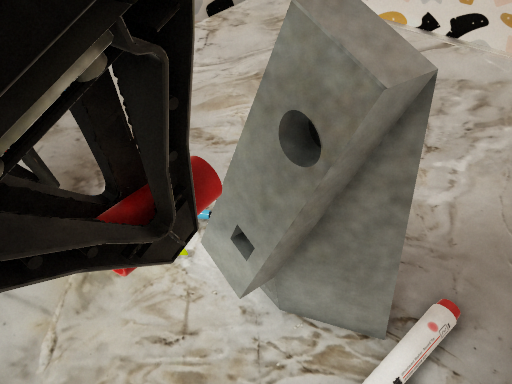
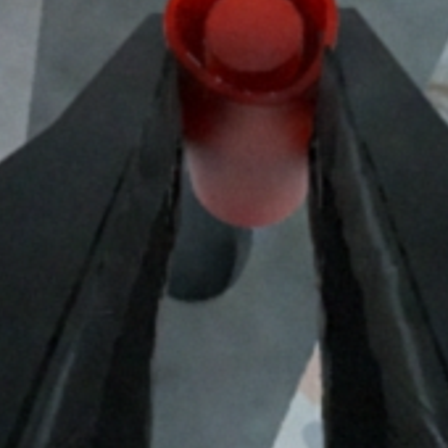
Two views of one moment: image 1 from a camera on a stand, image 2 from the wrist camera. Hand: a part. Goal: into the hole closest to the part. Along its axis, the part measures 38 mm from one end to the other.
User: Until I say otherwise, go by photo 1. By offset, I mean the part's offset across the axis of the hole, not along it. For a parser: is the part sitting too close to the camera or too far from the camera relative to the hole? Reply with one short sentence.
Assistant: It is too far from the camera.

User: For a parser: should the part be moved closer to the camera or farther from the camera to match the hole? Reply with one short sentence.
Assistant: It should be moved closer to the camera.

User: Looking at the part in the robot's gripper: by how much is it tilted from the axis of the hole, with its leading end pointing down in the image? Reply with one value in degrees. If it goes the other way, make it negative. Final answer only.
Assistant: -13

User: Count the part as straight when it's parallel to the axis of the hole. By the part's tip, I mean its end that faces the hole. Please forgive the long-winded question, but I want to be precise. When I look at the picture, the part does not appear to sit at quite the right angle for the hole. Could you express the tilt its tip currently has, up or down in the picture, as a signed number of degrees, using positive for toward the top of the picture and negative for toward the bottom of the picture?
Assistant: +13°

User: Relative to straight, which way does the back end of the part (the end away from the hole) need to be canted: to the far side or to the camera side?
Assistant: Far side

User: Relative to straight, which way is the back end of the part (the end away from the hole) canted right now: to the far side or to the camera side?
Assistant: Camera side

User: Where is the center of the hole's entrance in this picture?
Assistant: (298, 139)

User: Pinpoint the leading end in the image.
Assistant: (204, 176)

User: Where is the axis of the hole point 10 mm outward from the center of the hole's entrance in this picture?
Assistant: (277, 148)

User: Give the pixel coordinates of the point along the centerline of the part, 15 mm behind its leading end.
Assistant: (168, 204)

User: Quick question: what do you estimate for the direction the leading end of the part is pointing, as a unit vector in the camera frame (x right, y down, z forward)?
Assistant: [0.64, -0.55, 0.54]

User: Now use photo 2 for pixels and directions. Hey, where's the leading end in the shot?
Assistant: (251, 170)

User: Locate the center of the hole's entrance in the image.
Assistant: (189, 235)

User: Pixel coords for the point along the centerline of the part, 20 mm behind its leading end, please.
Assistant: (252, 102)

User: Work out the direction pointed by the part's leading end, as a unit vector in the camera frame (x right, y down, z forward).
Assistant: [0.04, 0.44, 0.90]

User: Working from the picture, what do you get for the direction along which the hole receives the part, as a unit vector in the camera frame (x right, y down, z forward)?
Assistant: [-0.13, 0.30, 0.95]

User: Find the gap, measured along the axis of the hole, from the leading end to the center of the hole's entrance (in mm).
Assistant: 38.2

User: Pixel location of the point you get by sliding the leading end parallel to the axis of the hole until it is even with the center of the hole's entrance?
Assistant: (209, 226)

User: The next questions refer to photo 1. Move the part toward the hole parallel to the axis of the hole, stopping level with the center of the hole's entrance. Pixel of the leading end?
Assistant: (291, 140)
